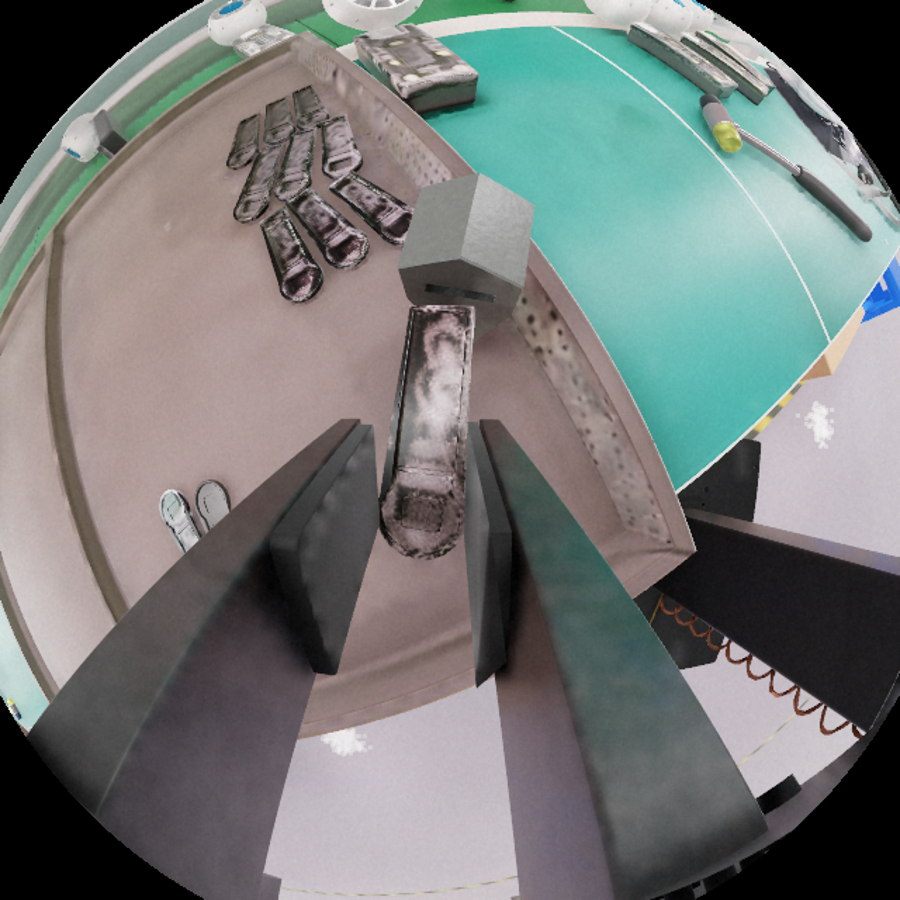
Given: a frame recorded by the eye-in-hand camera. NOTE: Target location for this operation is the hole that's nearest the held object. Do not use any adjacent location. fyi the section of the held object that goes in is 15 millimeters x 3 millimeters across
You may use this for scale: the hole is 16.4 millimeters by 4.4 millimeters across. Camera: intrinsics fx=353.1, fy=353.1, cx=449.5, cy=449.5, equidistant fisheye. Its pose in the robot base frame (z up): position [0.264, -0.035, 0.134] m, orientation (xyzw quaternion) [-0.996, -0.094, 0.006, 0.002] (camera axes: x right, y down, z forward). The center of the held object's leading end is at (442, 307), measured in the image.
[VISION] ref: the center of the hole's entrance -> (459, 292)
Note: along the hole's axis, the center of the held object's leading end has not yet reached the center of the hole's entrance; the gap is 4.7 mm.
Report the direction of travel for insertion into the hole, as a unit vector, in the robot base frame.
[0.00, 1.00, 0.00]

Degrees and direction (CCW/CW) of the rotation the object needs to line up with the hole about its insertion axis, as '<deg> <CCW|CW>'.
9 CW

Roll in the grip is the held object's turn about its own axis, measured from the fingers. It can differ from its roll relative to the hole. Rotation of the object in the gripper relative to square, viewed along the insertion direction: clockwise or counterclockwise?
Counterclockwise

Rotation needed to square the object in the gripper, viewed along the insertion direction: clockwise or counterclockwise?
Clockwise

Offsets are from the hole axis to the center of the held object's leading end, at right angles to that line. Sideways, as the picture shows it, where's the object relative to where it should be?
Too far left

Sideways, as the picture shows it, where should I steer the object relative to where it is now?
Further right

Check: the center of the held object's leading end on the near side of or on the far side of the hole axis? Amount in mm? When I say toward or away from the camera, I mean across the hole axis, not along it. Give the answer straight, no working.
Near side, 0.6 mm

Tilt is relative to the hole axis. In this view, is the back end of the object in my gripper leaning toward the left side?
No

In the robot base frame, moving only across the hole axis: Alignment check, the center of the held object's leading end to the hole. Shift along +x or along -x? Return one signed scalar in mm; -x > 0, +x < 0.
-2.9

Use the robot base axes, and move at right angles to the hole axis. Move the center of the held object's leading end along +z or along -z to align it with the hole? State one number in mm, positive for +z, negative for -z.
-0.9
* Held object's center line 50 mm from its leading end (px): (419, 532)
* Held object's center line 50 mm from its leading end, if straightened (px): (399, 529)
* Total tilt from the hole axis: 5°
